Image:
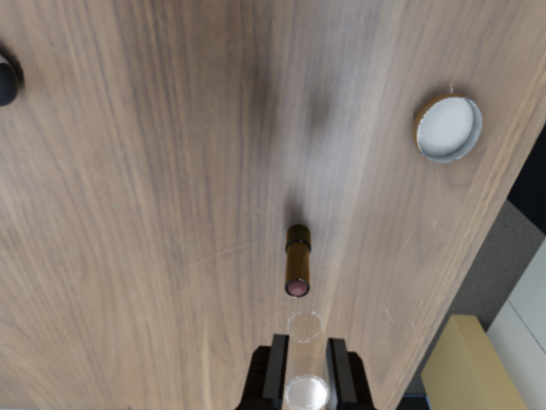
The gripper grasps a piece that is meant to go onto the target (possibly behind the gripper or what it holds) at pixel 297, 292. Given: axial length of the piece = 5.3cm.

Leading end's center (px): [305, 323]
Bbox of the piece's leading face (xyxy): [287, 308, 322, 339]
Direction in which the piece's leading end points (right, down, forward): [-0.09, -0.28, 0.96]
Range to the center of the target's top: 19.9 cm
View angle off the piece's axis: 29.3 degrees
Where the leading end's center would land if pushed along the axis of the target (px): [305, 288]
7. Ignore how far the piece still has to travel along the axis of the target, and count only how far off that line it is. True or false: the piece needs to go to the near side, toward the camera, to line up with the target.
False
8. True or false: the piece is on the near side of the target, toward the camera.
True
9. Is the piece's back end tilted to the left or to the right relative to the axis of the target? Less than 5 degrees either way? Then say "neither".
neither
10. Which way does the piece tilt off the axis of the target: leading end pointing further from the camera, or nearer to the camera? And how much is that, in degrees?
19.2 degrees further
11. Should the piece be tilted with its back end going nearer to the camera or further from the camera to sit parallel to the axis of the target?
Further
